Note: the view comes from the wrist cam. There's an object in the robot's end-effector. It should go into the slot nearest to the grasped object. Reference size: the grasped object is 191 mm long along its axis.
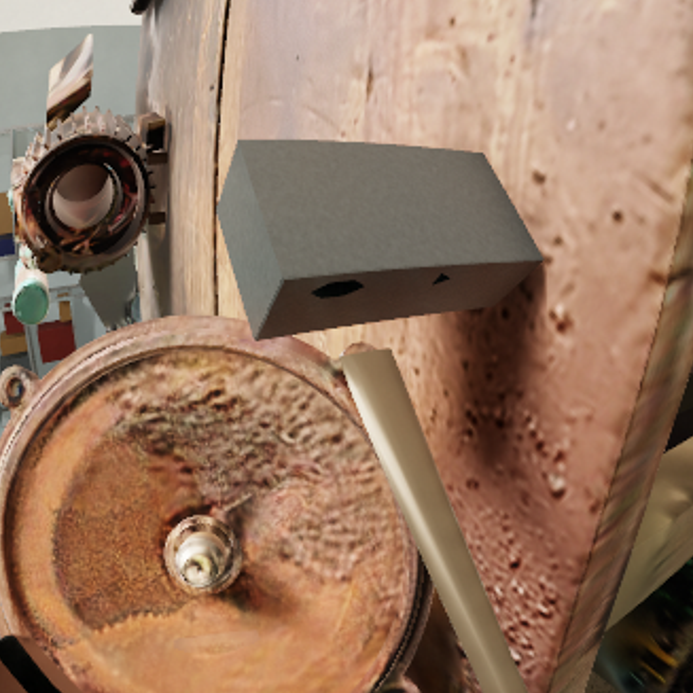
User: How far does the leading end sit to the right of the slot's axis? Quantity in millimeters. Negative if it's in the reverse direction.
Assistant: 0.4

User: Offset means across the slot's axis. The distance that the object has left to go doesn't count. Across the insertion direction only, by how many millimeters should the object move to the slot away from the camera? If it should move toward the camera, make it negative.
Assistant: -3.0 mm

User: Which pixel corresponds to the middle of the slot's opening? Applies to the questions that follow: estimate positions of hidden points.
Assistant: (337, 289)

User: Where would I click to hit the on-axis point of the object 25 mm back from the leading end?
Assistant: (408, 461)

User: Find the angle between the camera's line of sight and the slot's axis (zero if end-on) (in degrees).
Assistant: 63

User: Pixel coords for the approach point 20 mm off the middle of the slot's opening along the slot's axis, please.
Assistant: (370, 370)

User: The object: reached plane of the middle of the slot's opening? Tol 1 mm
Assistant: no

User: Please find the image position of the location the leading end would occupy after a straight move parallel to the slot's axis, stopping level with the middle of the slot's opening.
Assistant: (342, 294)

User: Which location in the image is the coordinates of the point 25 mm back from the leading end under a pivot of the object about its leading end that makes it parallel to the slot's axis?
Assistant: (409, 460)
